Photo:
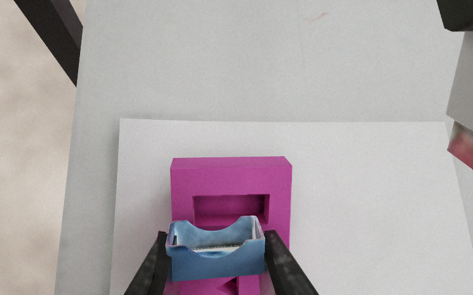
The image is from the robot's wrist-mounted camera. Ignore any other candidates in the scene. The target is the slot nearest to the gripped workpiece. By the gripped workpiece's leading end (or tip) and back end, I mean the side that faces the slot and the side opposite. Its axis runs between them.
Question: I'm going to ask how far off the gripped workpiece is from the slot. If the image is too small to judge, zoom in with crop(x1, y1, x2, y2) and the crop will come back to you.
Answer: crop(100, 65, 330, 295)
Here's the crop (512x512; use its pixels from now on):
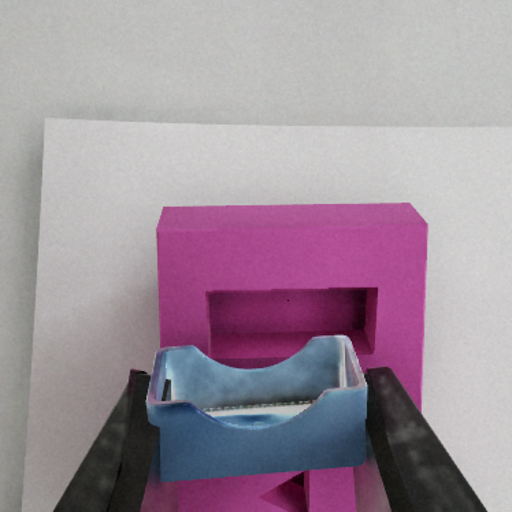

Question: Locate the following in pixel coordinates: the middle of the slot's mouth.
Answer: [292, 323]

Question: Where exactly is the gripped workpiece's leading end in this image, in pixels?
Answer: [255, 375]

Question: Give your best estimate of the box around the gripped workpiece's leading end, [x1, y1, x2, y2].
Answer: [156, 333, 350, 417]

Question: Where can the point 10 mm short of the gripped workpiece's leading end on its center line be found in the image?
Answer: [258, 413]

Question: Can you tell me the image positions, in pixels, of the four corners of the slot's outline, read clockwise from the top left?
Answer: [205, 291], [378, 287], [376, 354], [206, 359]

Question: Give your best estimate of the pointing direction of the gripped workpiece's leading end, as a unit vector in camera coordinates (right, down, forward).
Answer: [-0.09, -0.21, 0.97]

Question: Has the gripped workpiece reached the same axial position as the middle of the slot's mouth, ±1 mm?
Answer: No

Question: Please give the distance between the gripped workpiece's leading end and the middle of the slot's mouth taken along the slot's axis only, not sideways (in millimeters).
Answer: 16.9

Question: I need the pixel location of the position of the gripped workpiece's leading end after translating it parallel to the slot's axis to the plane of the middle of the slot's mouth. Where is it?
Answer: [251, 324]

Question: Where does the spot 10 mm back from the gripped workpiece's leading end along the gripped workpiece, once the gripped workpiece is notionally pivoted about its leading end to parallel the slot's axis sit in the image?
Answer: [257, 413]

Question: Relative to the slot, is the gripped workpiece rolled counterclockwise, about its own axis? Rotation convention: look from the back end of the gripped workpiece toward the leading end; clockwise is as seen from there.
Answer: Yes

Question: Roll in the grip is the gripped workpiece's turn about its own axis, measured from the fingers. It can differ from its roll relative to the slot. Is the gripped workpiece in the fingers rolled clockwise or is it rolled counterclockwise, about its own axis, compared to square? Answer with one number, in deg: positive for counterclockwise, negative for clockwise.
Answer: +1

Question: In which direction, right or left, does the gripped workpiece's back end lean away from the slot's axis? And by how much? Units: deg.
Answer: 0°
